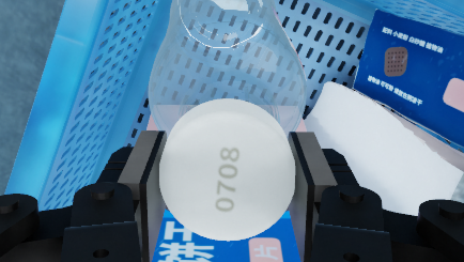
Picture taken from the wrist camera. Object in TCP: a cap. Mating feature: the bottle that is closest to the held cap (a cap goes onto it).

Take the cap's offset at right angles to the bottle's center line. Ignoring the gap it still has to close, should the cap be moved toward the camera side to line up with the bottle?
No

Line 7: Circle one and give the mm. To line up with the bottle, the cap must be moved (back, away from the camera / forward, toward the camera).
Back, away from the camera, 3 mm

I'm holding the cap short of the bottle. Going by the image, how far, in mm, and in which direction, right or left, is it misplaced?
1 mm, left

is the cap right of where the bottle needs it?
no

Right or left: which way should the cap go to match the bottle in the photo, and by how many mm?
Right, 1 mm

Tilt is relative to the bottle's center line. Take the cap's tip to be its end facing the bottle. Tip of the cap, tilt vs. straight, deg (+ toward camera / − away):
-9.9°
